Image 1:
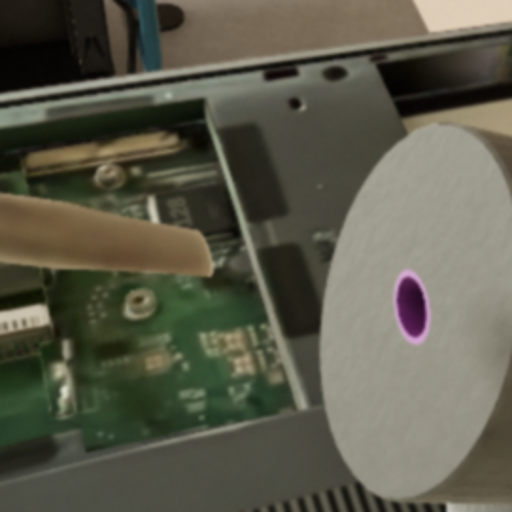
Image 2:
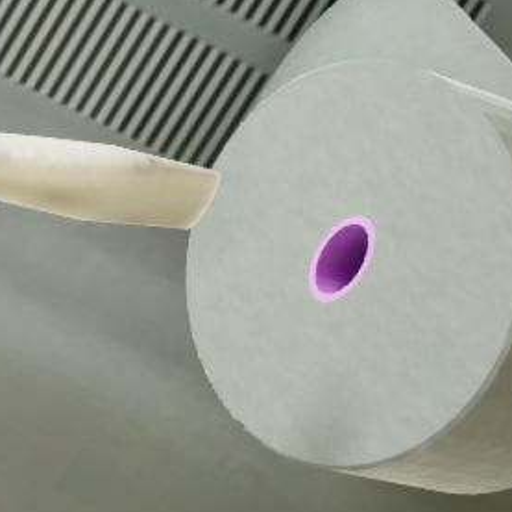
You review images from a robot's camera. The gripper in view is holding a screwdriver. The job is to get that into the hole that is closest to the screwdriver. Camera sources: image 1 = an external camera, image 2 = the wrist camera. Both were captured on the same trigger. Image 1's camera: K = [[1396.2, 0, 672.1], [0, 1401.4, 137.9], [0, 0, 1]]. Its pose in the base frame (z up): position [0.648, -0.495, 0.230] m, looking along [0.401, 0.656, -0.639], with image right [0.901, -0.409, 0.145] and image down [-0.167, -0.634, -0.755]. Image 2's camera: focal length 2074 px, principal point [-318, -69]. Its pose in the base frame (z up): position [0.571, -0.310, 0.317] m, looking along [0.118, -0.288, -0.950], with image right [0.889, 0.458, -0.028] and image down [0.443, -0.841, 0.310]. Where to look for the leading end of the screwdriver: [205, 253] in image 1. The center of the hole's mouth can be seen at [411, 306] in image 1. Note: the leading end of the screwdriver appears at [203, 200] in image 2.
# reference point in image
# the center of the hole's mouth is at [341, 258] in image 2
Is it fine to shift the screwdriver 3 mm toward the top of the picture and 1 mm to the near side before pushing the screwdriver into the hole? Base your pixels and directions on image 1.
Not yet. That move goes the wrong way. Tilt the screwdriver's tail end 5° to the far side, pivoting on its leading end. Shift the screwdriver 3 mm toward the bottom of the picture and 1 mm to the near side. Then slide it straight in.
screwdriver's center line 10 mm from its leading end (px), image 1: [122, 243]
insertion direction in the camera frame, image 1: [0.74, 0.19, 0.64]
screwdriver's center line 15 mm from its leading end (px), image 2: [106, 185]
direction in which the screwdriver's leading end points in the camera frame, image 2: [0.82, 0.17, 0.54]
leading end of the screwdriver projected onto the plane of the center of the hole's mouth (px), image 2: [363, 245]
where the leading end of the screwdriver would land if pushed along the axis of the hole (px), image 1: [410, 282]
